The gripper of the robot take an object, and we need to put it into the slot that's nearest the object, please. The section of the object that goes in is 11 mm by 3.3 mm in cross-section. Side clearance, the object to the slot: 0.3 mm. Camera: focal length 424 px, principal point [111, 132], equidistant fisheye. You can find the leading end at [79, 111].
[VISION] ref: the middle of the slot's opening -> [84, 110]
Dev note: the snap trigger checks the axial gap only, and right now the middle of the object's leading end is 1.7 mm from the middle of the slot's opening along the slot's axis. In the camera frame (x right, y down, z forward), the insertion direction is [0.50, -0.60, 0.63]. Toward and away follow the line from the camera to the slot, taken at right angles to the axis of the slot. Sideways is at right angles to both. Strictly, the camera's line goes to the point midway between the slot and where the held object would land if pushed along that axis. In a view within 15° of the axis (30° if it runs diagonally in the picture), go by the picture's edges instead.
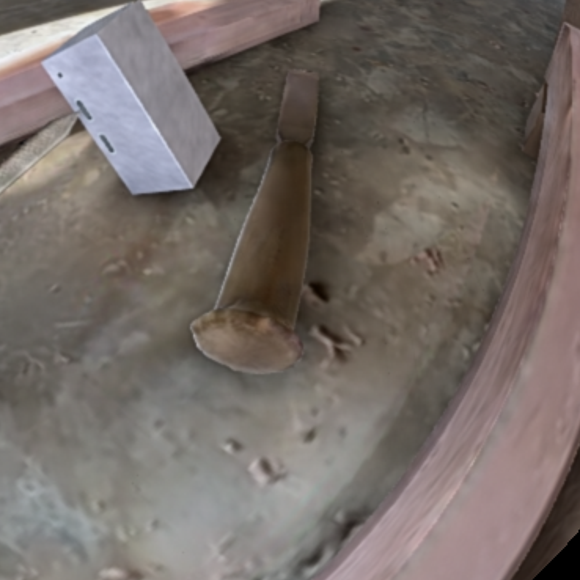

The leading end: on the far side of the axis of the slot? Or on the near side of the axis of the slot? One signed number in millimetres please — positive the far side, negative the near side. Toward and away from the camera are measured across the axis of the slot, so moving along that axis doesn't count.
1

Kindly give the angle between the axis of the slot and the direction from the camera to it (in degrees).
51.6

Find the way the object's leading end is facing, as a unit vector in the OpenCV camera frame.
[0.68, -0.61, 0.42]

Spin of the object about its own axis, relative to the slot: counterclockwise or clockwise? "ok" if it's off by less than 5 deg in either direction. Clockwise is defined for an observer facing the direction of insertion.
counterclockwise

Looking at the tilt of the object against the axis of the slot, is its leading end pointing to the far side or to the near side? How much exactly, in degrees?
14.4 deg to the near side

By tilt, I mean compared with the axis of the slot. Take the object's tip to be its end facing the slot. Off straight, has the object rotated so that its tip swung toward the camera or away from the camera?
Toward the camera

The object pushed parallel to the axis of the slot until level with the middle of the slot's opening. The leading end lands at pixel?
[81, 109]

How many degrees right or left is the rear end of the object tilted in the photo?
5.7° left.

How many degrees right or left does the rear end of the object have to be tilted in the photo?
5.7° right.

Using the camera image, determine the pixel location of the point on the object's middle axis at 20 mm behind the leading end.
[49, 136]
